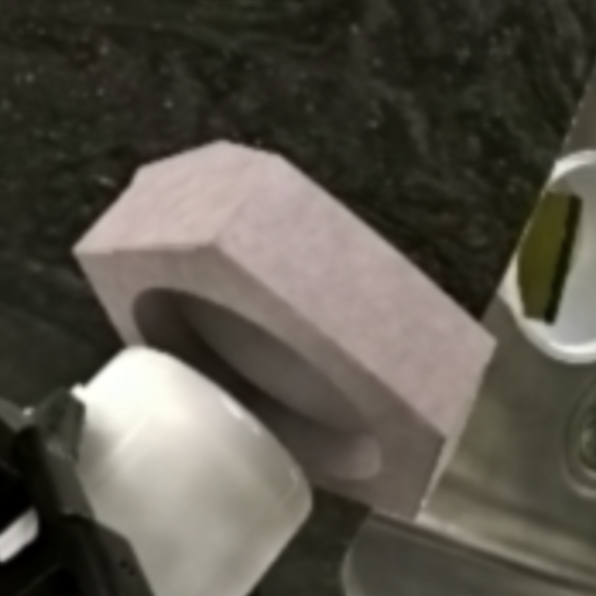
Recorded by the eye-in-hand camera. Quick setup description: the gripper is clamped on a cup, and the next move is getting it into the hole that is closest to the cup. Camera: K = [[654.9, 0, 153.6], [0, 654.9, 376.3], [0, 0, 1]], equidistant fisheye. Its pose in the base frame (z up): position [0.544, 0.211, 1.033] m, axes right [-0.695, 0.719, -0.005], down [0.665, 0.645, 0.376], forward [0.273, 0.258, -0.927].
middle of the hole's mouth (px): (250, 391)
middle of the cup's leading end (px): (216, 430)
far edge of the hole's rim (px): (227, 423)
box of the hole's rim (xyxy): [132, 288, 380, 479]
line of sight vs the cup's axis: 74.8°
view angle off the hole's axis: 71.5°
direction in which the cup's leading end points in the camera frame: [0.66, -0.71, 0.26]
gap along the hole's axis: 5.6 mm
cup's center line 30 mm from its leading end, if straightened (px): (150, 520)
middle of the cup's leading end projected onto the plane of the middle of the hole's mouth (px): (228, 414)
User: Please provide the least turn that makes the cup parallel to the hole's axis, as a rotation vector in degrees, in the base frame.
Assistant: [-2, -1, 4]
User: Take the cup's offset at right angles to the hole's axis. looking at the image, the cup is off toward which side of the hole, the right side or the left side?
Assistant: the left side
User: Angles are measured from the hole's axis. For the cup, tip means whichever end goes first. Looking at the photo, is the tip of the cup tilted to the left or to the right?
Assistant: To the right.
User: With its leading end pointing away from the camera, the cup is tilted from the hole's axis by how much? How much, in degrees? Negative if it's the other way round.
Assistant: 1.2
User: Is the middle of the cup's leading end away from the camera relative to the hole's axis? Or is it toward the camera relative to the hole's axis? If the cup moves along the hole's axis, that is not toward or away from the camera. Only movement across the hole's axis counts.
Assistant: away
